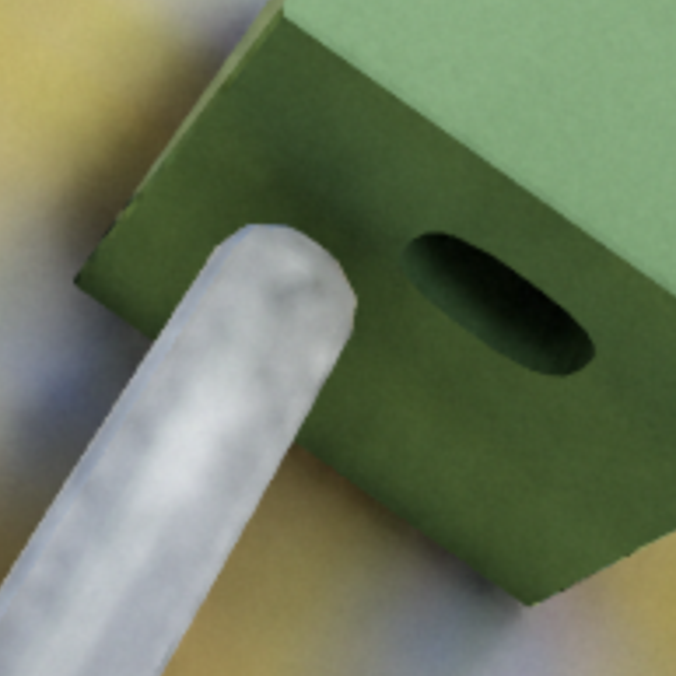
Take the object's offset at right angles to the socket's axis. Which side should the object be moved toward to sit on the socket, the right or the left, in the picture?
right

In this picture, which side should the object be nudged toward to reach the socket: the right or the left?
It should be nudged toward the right.

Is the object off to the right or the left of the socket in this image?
The left
